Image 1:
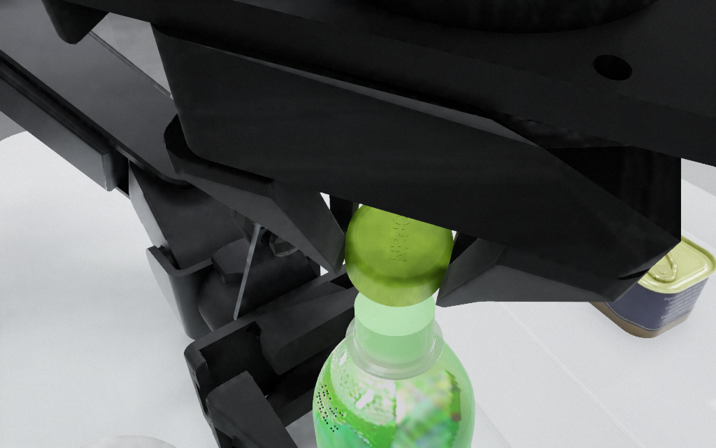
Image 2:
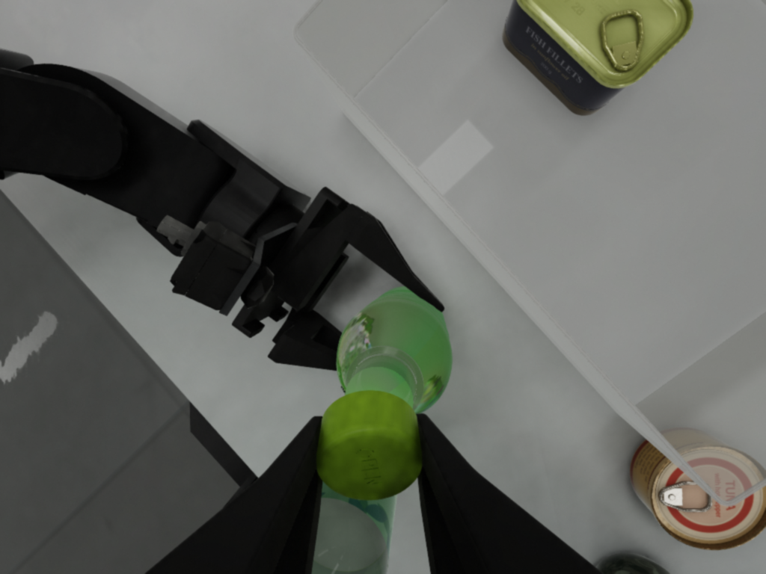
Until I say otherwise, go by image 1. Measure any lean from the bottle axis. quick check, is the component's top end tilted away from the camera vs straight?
no

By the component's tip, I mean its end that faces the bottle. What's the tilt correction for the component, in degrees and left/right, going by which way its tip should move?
4.1° right

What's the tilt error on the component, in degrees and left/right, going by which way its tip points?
4.1° left
